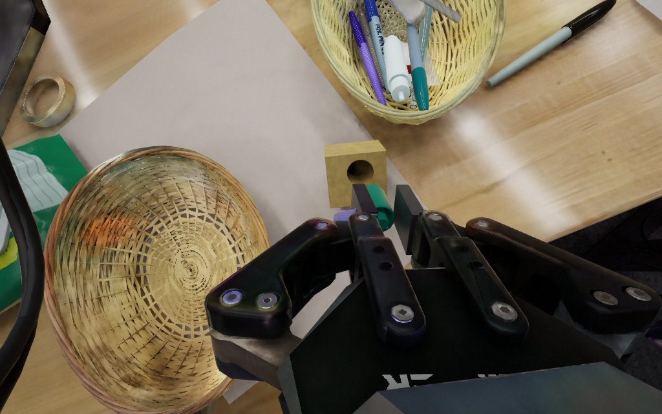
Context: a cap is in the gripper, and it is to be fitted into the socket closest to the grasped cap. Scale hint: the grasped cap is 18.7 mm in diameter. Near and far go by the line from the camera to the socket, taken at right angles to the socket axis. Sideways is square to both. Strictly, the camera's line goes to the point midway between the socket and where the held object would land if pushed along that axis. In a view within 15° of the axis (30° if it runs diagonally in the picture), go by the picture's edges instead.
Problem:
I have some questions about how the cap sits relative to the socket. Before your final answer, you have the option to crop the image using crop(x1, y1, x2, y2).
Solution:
crop(310, 130, 430, 250)
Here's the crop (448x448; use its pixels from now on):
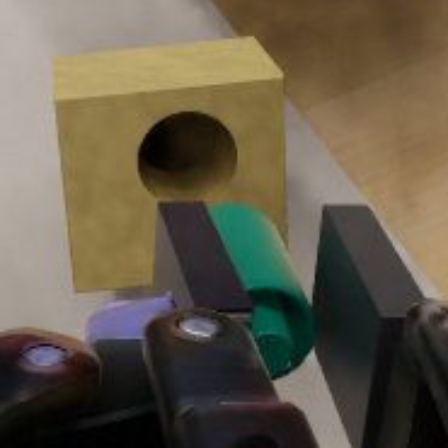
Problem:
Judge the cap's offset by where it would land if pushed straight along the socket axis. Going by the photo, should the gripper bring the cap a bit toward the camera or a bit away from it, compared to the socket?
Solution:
A bit toward the camera, 6.2 mm.
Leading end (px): (227,256)
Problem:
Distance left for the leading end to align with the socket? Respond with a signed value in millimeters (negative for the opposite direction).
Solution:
0.5
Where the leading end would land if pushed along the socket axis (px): (200,186)
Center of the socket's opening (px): (187,160)
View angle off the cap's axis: 25°
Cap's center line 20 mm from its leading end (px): (248,306)
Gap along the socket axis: 34.9 mm
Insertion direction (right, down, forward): [-0.03, -0.42, 0.91]
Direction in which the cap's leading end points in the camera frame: [-0.04, -0.41, 0.91]
